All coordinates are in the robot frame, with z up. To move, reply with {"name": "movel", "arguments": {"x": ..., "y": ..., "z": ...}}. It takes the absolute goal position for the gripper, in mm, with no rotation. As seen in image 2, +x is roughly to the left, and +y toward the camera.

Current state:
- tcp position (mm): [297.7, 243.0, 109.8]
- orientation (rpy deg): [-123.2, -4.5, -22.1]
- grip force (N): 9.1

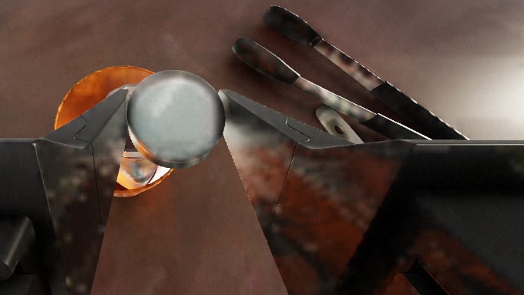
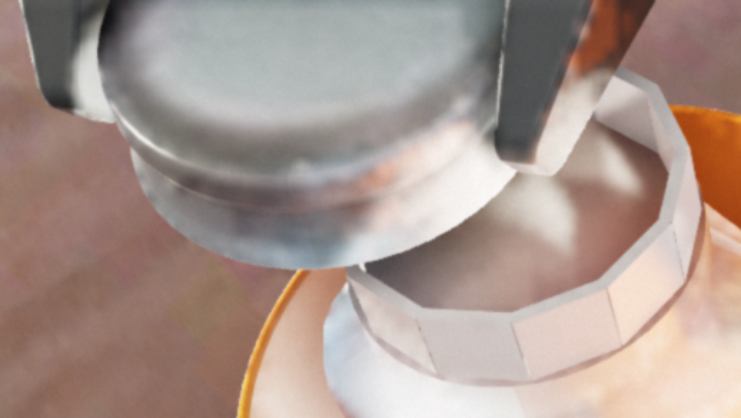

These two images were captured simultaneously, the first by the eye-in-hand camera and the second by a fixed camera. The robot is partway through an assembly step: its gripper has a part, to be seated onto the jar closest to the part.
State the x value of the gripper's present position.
297.7 mm
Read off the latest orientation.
[-123.2, -4.5, -22.1]
